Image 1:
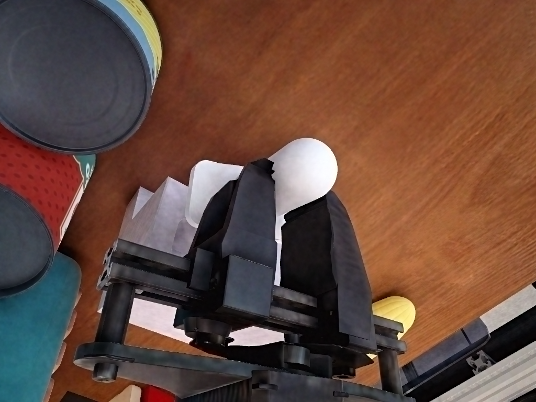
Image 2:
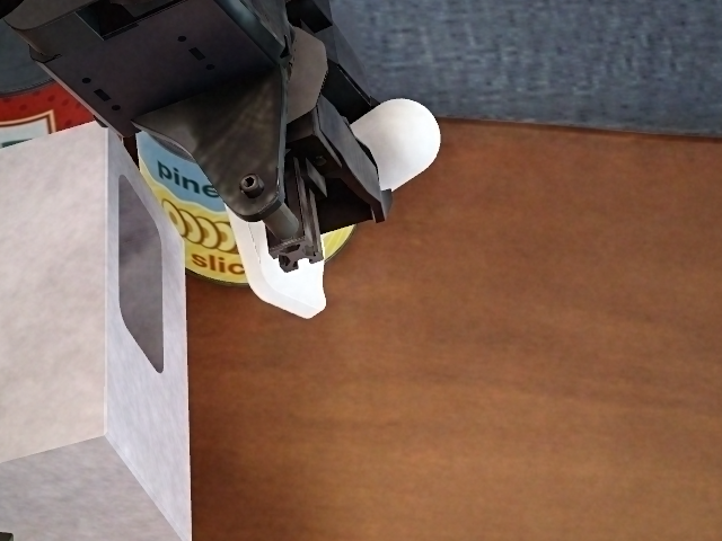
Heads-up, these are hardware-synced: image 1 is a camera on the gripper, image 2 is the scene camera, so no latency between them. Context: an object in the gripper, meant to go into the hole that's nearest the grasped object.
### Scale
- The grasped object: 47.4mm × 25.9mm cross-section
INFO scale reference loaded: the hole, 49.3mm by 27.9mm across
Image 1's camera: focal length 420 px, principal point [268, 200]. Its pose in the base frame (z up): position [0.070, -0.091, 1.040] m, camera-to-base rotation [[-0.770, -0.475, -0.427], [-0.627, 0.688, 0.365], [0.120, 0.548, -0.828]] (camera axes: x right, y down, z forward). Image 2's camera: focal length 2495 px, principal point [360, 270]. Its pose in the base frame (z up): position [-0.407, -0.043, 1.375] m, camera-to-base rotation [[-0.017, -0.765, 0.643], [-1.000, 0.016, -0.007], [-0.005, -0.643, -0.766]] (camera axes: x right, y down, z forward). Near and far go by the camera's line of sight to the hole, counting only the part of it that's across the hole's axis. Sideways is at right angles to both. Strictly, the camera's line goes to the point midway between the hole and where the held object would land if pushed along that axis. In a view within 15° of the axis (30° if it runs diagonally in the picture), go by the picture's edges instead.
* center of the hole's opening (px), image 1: [223, 261]
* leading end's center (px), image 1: [243, 205]
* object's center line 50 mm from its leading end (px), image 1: [314, 168]
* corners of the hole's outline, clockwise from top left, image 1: [181, 213], [270, 257], [265, 309], [166, 267]
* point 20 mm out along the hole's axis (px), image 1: [249, 242]
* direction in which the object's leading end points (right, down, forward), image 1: [-0.47, 0.23, 0.85]
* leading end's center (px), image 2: [259, 233]
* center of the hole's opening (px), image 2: [141, 272]
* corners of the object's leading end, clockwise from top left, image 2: [204, 142], [268, 174], [315, 324], [250, 297]
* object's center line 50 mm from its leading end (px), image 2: [412, 128]
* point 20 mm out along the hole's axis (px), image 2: [215, 252]
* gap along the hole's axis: 28.8 mm
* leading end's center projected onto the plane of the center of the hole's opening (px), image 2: [154, 262]
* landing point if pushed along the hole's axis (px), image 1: [207, 236]
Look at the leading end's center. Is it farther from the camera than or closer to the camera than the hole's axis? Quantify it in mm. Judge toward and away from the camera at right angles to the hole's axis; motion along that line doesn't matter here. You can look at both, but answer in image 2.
farther, 13.3 mm
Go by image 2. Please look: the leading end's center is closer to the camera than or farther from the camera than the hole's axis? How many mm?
farther, 13.3 mm
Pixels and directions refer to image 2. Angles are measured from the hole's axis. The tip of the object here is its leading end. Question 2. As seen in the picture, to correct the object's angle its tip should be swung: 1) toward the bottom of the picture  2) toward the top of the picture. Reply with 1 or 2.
2
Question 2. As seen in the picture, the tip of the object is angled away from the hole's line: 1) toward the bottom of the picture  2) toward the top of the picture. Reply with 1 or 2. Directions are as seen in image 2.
1
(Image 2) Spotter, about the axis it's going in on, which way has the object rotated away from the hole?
Counterclockwise
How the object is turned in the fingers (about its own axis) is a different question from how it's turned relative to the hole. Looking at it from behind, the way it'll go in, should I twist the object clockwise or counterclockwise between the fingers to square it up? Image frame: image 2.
clockwise
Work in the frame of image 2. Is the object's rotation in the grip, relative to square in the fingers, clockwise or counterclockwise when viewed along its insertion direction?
Counterclockwise
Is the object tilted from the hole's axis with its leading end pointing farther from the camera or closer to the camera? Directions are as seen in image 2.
farther
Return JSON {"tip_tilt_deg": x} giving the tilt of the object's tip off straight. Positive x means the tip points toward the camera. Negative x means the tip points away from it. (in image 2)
{"tip_tilt_deg": -13}
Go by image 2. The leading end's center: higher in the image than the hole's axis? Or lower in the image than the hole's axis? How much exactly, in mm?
higher, 1.5 mm
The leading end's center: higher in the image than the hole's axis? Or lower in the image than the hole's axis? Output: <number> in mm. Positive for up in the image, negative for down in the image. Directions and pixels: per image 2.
1.5
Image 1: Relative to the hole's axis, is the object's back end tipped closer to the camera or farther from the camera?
closer
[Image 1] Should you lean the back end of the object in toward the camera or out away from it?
away
